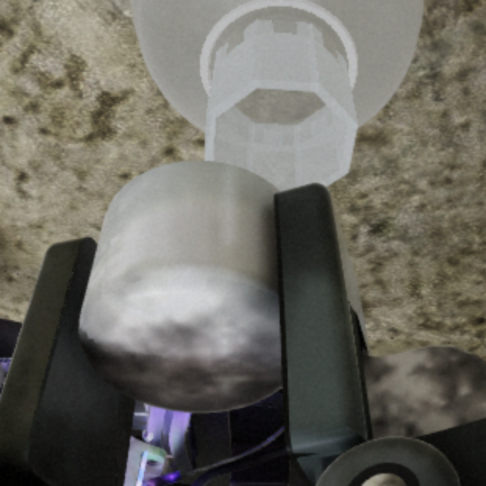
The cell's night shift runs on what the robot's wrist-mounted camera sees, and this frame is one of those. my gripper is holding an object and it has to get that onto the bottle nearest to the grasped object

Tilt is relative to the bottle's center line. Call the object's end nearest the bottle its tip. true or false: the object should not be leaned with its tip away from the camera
true

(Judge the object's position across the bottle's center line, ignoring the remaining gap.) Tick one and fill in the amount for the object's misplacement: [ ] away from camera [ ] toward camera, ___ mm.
Away from camera, 11.6 mm
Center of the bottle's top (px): (279, 145)
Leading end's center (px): (200, 239)
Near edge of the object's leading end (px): (202, 160)
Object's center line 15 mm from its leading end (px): (195, 317)
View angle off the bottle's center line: 38 deg
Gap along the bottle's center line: 8.6 mm
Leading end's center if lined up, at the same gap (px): (280, 185)
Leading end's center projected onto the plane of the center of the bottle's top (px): (205, 199)
